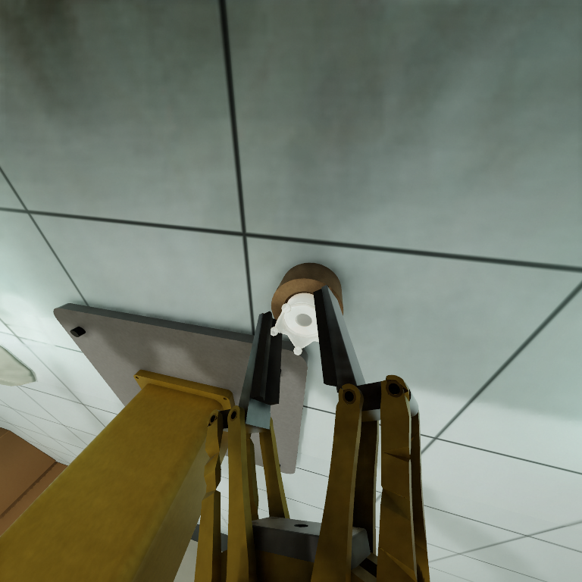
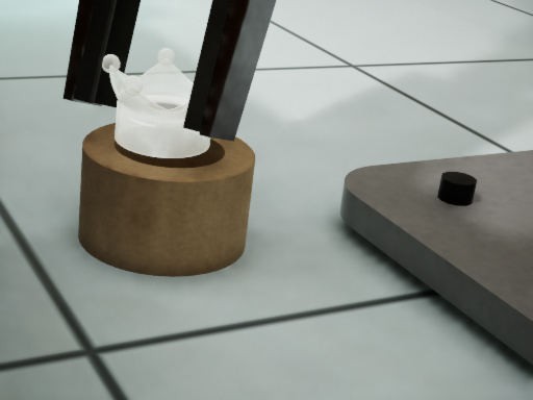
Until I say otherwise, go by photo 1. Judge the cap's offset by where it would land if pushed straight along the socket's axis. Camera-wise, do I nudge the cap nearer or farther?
farther
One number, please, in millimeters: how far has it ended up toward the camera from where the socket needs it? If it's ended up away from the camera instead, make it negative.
+3.4 mm
